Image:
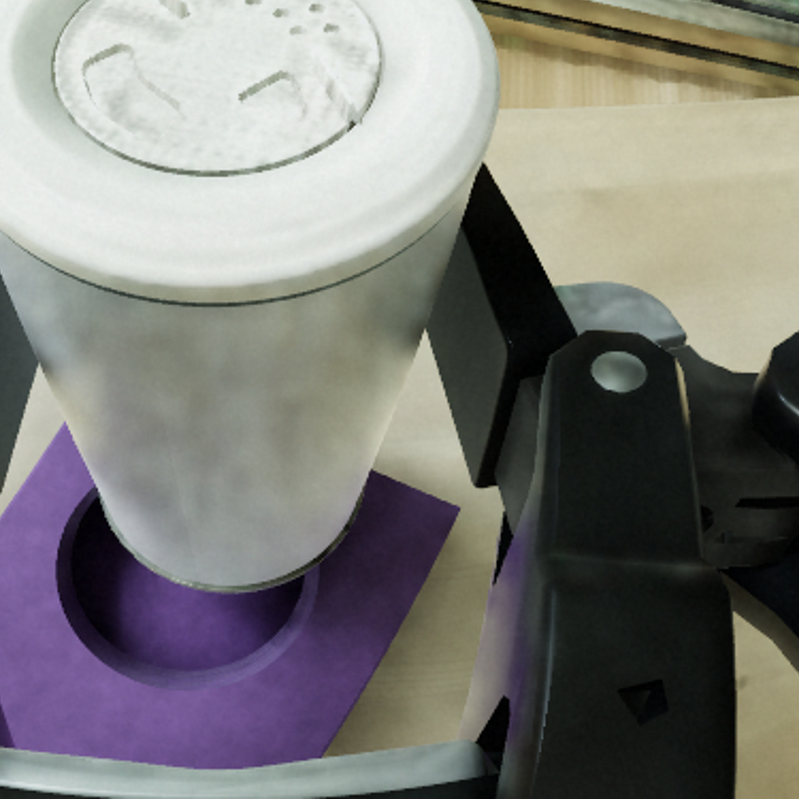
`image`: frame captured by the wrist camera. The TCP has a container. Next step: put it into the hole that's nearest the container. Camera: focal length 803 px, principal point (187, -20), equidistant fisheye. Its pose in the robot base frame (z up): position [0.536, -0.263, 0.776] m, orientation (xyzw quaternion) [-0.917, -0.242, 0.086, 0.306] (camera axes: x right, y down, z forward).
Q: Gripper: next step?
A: Tilt the container's back end 3° right and 17° down in the image, pivoting on its leading end. Shift the container 9 mm left and 22 mm down in the image. Then push it straight in.

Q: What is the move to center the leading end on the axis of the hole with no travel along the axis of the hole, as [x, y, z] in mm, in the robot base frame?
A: [3.4, -23.2, 0.0]

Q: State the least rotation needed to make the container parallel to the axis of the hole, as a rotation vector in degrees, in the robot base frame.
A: [14, 11, 0]

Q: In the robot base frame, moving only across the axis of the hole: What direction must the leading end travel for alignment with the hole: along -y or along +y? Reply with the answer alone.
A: -y
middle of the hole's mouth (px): (187, 572)
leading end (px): (231, 469)
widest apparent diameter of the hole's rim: 263 px
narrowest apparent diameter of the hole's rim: 237 px
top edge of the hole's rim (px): (187, 451)
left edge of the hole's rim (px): (55, 567)
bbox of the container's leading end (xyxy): [99, 357, 364, 593]
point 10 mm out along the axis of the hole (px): (186, 577)
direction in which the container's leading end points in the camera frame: [0.05, 0.81, 0.58]

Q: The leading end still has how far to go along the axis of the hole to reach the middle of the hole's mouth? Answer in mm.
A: Hard to tell when looking along the axis: probably 2 to 21 mm. A side view would help.
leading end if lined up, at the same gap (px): (186, 576)
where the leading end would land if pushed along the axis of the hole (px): (229, 471)
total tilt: 17°
